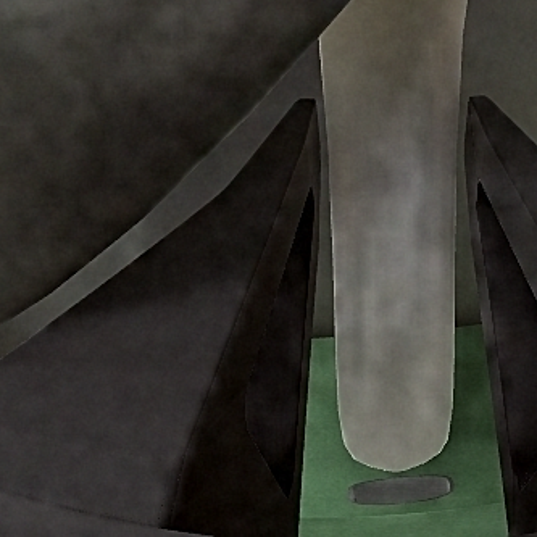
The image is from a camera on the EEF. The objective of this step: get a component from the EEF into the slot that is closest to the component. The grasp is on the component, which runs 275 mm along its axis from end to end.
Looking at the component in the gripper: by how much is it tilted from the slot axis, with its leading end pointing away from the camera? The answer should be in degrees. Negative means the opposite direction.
+1
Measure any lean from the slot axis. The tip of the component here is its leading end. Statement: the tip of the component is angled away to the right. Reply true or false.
false
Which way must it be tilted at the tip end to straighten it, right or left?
right
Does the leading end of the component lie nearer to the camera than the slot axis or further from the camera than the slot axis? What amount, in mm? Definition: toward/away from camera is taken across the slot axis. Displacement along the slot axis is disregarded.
0.2 mm nearer
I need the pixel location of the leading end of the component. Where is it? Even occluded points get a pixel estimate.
(396, 459)
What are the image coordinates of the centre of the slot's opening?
(400, 490)
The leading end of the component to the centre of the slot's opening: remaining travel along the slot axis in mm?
18.3 mm
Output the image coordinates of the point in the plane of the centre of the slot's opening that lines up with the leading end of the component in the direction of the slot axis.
(400, 490)
